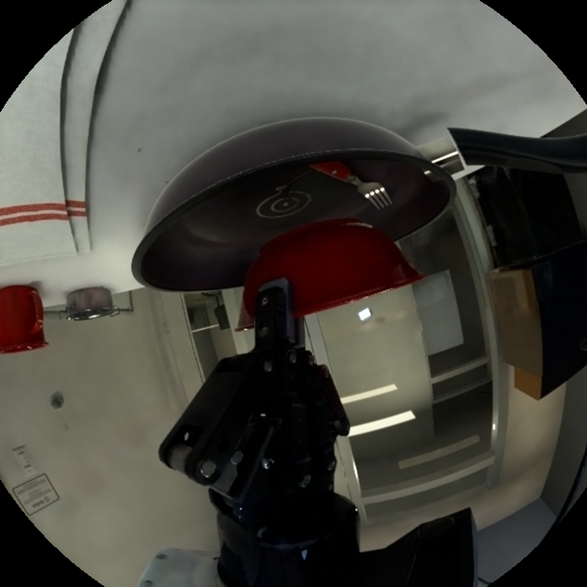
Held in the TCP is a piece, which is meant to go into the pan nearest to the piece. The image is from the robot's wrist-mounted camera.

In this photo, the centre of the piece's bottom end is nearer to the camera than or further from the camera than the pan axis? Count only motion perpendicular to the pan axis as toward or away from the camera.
Nearer

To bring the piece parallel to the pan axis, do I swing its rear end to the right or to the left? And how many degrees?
Left, 0.9°

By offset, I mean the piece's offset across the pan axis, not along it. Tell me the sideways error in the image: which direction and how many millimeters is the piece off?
Right, 13.1 mm

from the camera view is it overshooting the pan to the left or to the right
to the right
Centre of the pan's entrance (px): [300, 252]
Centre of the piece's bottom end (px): [312, 241]
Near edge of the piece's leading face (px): [309, 223]
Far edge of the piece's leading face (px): [314, 252]
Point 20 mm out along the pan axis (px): [305, 270]
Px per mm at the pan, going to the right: 1.0
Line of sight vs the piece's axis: 75.3°
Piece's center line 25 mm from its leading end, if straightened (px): [320, 269]
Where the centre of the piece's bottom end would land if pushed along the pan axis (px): [311, 239]
